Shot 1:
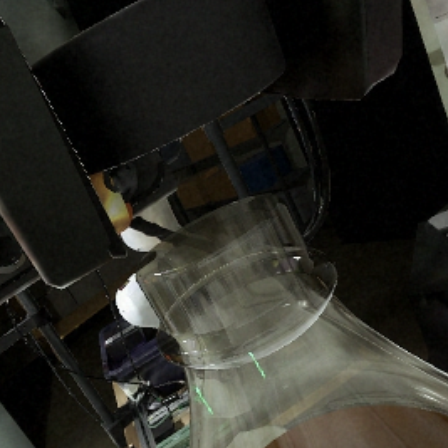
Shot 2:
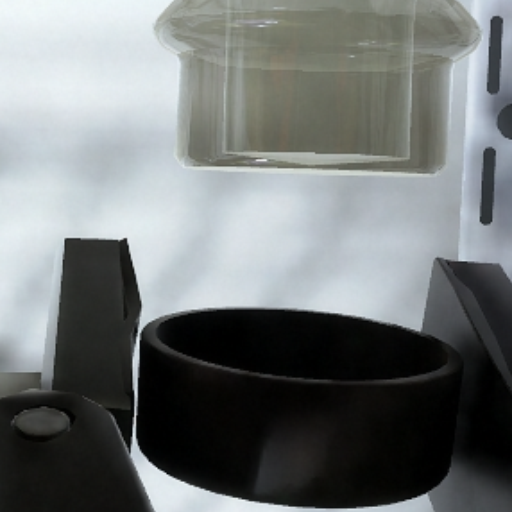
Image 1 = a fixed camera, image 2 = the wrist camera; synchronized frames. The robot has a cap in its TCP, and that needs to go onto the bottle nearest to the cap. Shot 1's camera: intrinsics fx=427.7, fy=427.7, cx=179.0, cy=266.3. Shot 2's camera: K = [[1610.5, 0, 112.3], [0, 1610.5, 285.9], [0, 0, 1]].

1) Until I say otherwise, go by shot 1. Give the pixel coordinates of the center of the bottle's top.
[204, 231]
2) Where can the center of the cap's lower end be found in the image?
[169, 121]
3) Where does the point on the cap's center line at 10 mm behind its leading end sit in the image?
[132, 39]
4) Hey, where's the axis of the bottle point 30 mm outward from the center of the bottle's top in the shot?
[97, 27]
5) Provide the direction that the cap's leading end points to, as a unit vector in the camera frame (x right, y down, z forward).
[0.42, 0.81, 0.42]
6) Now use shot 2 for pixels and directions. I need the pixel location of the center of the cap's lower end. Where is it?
[300, 341]
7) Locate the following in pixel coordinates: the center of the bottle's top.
[309, 172]
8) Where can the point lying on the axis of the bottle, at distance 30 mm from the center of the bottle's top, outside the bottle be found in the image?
[294, 501]
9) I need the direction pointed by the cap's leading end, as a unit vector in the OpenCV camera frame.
[0.06, -0.98, -0.20]
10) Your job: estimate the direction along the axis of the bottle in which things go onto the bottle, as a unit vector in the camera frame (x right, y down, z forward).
[0.04, -1.00, -0.06]
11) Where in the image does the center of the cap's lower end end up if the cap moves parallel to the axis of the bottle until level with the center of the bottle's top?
[308, 173]
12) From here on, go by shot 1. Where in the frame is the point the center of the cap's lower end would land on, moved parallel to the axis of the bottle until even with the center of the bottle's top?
[224, 229]
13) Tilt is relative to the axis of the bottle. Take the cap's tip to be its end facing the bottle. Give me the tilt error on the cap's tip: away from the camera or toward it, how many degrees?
Away from the camera, 8.3°
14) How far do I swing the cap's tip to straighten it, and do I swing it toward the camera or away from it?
8.3°, toward the camera
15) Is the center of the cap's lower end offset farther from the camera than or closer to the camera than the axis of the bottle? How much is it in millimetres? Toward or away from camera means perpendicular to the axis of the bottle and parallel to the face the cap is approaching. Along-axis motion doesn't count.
closer, 4 mm
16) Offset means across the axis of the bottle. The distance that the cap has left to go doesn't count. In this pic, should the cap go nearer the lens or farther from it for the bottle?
Farther
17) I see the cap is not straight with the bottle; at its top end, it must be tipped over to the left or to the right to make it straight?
It must be tipped to the left.
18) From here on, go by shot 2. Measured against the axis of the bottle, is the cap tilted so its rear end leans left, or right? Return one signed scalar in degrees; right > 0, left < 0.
-2.4
